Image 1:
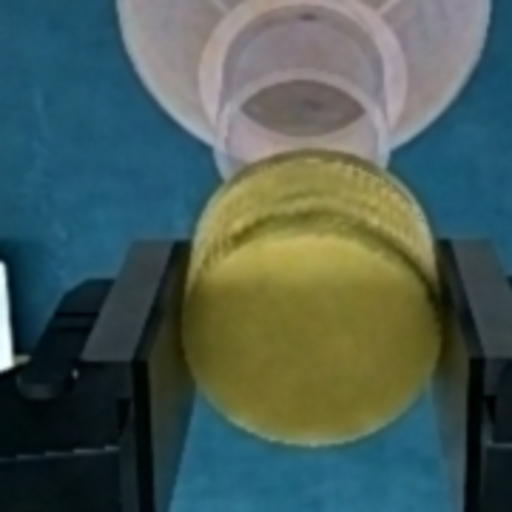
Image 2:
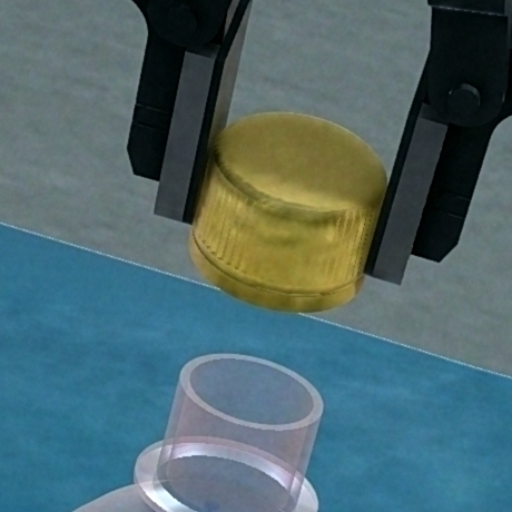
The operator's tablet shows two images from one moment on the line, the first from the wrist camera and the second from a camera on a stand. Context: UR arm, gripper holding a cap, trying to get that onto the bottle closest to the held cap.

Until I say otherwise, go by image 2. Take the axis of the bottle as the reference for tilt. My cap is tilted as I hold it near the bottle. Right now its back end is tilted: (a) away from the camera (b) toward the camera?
b
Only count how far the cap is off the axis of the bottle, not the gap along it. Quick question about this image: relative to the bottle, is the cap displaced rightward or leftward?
It's displaced leftward.
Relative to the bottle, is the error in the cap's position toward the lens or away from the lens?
Away from the lens
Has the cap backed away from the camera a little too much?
Yes
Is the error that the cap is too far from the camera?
Yes
